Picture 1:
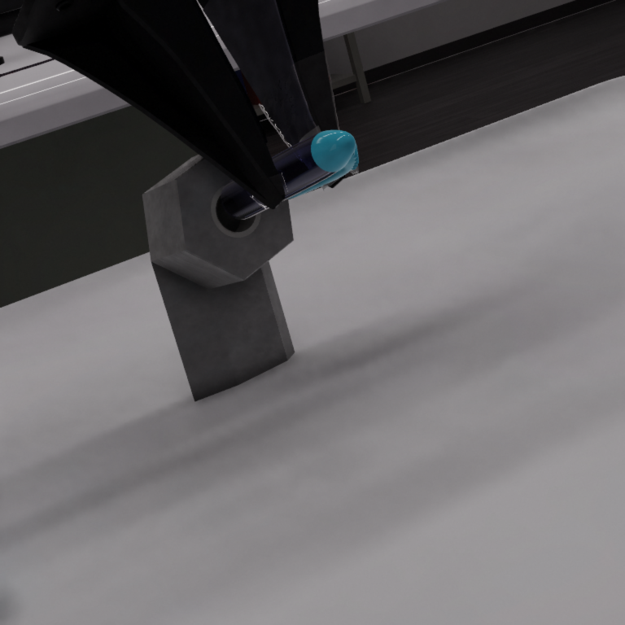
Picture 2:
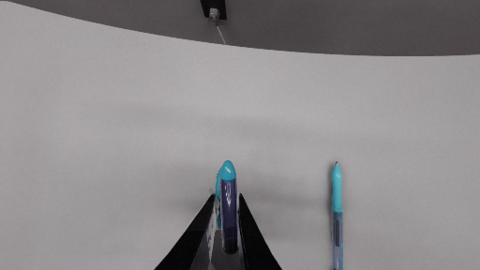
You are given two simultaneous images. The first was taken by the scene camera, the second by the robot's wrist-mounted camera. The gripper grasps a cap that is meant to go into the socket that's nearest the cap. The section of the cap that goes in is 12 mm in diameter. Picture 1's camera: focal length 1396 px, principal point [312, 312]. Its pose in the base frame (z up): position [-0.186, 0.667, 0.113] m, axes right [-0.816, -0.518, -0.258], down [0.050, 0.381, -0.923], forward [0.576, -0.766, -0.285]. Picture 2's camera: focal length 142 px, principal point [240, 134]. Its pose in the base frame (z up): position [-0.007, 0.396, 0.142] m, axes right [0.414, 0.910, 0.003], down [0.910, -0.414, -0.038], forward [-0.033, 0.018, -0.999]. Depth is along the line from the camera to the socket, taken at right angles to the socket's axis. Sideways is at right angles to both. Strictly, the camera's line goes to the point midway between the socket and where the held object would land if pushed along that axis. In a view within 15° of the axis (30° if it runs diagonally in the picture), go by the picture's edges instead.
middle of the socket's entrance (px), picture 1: [236, 210]
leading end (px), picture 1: [239, 199]
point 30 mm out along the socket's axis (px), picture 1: [281, 193]
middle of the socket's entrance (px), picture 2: [231, 245]
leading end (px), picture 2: [230, 244]
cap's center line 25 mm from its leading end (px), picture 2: [229, 216]
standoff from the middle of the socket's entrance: 4.1 mm
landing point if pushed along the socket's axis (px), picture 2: [230, 249]
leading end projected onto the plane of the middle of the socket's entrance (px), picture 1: [233, 201]

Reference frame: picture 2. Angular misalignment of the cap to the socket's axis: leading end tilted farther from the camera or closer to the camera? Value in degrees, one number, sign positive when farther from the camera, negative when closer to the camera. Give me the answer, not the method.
+3

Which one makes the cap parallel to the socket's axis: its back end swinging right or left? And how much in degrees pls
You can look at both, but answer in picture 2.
1° right

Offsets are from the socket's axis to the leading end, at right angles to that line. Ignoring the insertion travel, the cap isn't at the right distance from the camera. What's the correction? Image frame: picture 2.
Move it farther from the camera.

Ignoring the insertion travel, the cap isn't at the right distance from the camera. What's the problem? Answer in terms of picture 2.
It's too close to the camera.
